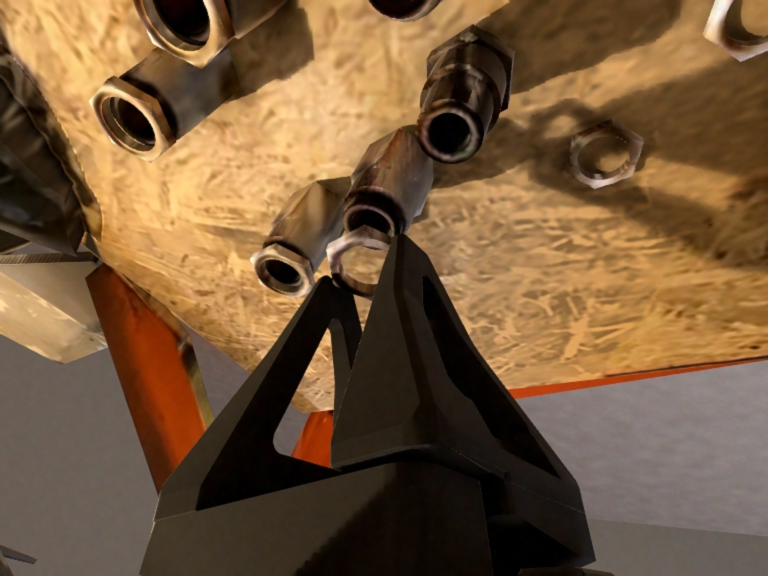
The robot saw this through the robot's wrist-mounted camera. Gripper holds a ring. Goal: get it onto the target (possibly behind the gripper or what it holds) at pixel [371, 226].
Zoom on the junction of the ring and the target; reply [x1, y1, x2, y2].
[300, 170, 460, 330]
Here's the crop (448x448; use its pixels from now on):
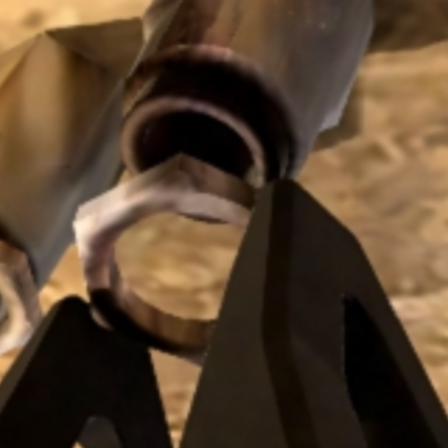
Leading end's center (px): (195, 258)
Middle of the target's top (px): (199, 159)
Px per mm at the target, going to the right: 8.0
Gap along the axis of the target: 16.5 mm
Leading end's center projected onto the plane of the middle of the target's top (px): (235, 169)
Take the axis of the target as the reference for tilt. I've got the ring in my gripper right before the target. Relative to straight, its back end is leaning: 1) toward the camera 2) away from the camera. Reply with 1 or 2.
1
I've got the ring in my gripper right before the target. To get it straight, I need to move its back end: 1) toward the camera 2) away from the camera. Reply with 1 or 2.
2
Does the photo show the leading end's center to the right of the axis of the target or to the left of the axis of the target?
Right
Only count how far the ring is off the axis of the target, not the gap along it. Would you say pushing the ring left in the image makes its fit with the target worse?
No
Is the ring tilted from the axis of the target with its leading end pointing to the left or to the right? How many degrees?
Left, 7°
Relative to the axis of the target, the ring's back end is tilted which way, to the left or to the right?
Right
